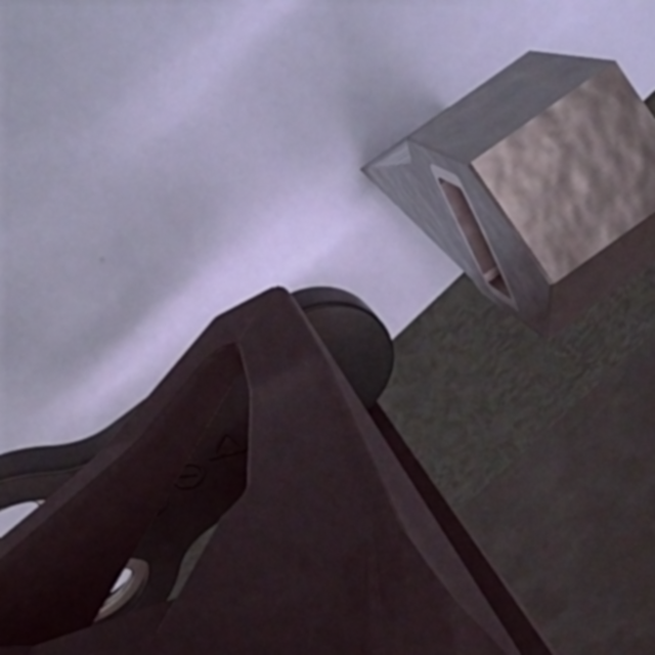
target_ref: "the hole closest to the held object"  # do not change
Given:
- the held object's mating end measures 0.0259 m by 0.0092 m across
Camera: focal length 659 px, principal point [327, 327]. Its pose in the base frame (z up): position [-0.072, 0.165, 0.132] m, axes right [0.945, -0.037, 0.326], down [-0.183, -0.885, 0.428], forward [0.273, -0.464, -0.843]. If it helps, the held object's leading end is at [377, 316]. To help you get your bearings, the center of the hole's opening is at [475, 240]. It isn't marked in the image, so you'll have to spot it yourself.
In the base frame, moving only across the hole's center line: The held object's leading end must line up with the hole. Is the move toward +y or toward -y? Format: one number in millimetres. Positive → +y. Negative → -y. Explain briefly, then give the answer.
Move toward the bottom of the picture ≈ -1.1 mm, along [0.39, -0.73, 0.56]
Move further from the camera ≈ 5.6 mm, along [0.26, -0.49, -0.83]
y: -1.1 × -0.73 + 5.6 × -0.49 = -1.9 mm
So: -1.9
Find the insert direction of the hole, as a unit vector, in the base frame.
[0.88, 0.47, 0.00]
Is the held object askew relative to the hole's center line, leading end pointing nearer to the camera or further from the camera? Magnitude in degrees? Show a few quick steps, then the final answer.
Leading end at [377, 316]
30 mm back along its center line: [240, 416]
If it were straight, that would be at [238, 416]
The difference has a component of 1.4 px further from the camera
At about 0.94 px/mm, that's 1.4 / 0.94 = 1.5 mm
Its rear end leans asin(1.5 / 30) = 3° that way, so its leading end points nearer to the camera
So: nearer, 3°
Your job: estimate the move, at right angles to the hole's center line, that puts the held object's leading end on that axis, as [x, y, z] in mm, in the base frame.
[1.0, -2.0, -5.2]
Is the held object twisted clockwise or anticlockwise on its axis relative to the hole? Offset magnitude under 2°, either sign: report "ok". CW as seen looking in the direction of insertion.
ok
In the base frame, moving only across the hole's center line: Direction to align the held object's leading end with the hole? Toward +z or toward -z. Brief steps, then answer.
Move toward the bottom of the picture ≈ -1.1 mm, along [0.39, -0.73, 0.56]
Move further from the camera ≈ 5.6 mm, along [0.26, -0.49, -0.83]
z: -1.1 × 0.56 + 5.6 × -0.83 = -5.3 mm
So: -z
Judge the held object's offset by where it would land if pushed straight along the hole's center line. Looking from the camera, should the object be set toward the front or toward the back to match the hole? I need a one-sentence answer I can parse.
It should be set toward the back.
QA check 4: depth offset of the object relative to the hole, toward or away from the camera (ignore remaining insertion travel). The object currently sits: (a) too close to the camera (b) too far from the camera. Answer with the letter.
a
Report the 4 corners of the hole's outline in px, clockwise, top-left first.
[435, 175], [462, 188], [514, 301], [486, 282]
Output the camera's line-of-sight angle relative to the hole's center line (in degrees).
74°
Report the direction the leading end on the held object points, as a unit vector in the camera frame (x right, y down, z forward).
[0.81, -0.59, -0.03]
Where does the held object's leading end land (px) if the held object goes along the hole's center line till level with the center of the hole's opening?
[486, 239]
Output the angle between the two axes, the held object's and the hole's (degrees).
3°
